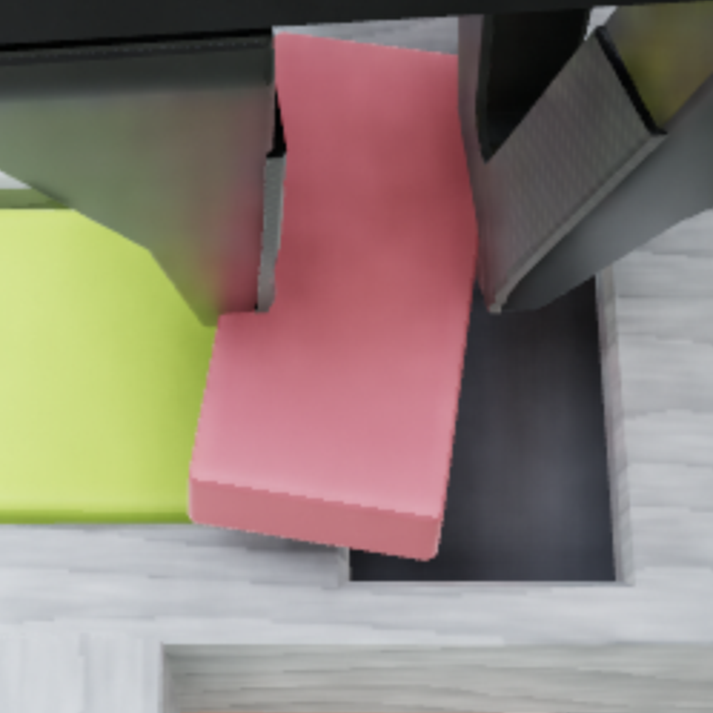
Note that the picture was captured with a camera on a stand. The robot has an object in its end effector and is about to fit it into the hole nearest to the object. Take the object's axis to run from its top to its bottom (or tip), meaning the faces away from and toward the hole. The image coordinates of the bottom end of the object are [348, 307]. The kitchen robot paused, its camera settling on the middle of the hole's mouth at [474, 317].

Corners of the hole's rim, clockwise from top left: [337, 84], [594, 78], [630, 581], [342, 582]
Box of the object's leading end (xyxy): [186, 80, 494, 565]
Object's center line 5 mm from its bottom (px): [351, 274]
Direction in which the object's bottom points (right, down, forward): [0.04, 0.58, 0.82]
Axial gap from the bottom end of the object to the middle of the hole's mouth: 0.5 cm
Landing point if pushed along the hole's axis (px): [350, 336]
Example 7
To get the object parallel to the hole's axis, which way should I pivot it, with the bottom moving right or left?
Right
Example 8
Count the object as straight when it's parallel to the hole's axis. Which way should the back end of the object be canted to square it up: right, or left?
It should be canted left.
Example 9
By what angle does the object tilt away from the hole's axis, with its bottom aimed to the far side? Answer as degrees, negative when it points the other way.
-4
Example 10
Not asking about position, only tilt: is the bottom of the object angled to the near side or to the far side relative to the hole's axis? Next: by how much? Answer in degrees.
4 deg to the near side
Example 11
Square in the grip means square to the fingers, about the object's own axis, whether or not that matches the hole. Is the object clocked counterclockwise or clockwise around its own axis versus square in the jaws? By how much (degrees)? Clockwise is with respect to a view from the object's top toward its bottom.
14 deg clockwise
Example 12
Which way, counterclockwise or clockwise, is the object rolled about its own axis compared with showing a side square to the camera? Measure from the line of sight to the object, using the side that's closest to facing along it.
Clockwise
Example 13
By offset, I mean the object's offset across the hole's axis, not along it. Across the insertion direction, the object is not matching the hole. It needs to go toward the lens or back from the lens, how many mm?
Back from the lens, 2 mm.
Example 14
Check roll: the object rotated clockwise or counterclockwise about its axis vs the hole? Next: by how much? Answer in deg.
8 deg clockwise
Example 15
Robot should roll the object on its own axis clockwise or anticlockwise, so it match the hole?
anticlockwise
